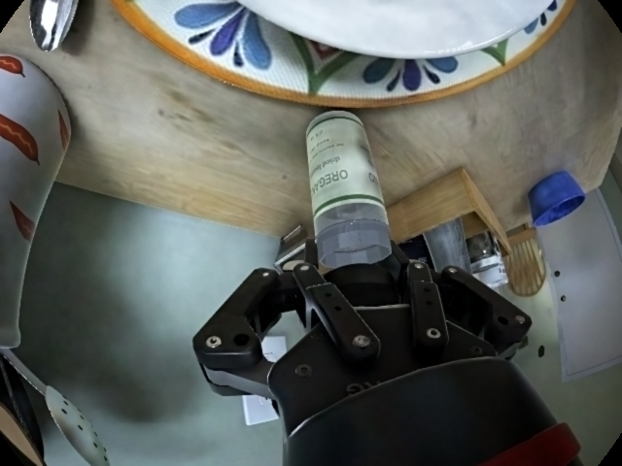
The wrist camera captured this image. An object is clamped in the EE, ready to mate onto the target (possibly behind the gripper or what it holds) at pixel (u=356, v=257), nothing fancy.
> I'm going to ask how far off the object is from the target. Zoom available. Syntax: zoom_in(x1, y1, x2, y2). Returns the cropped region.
zoom_in(290, 210, 450, 370)
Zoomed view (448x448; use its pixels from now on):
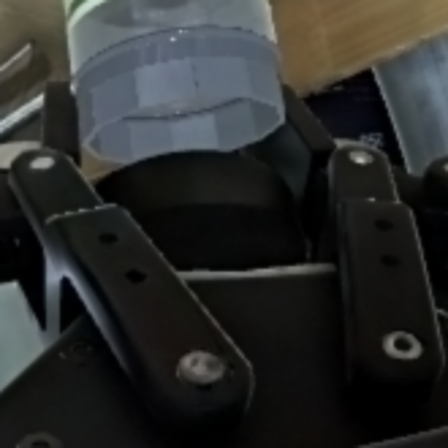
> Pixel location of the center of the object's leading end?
(182, 229)
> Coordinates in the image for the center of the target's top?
(185, 134)
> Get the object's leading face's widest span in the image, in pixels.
231 px
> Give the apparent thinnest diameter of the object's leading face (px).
140 px
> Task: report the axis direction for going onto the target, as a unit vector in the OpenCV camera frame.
[-0.09, -0.91, 0.41]
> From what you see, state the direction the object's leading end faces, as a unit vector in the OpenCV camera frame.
[-0.02, -0.62, 0.78]
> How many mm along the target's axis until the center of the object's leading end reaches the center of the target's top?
18.9 mm
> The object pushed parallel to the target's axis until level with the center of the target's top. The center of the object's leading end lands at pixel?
(171, 147)
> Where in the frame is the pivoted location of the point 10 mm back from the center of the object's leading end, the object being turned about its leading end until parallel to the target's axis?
(188, 274)
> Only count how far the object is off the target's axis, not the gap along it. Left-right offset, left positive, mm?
3.6 mm
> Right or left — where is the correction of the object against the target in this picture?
Right
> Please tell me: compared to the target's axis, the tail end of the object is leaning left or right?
right
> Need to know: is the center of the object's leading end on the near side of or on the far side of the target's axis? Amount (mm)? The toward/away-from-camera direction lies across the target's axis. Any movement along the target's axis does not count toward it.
far side, 8.7 mm
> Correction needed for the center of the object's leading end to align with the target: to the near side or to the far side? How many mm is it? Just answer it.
near side, 8.7 mm
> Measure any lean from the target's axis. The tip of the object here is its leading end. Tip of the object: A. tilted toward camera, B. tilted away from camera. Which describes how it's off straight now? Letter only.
B
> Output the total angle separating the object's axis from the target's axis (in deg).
28°
